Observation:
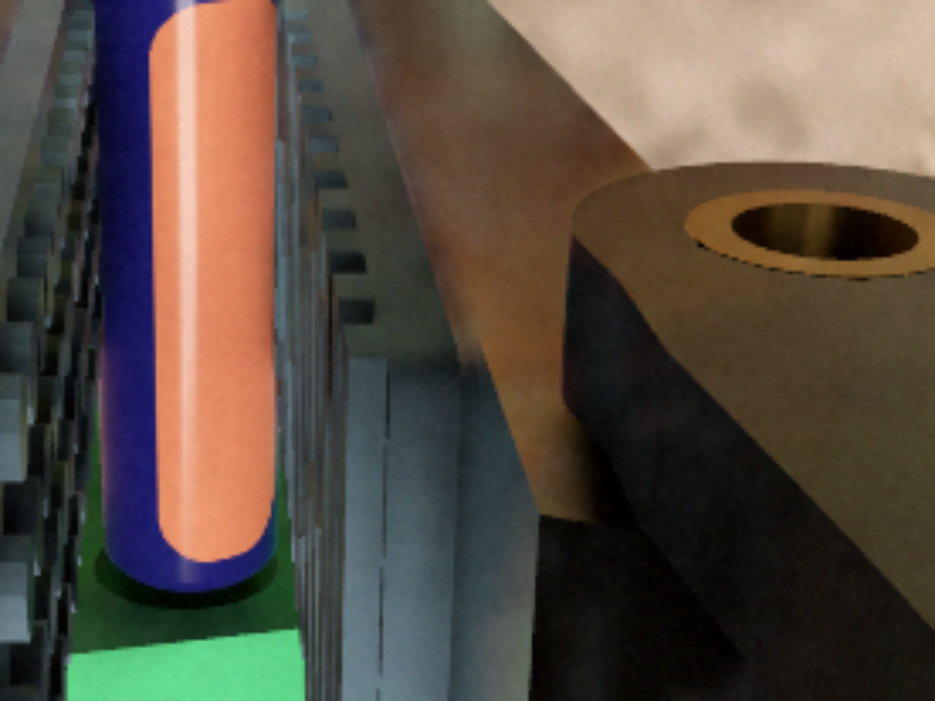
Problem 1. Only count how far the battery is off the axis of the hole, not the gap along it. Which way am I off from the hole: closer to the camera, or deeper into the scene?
Closer to the camera.
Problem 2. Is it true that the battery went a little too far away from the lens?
No
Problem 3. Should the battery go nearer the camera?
No
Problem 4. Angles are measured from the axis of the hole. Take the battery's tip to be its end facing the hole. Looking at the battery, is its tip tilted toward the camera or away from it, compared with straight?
away
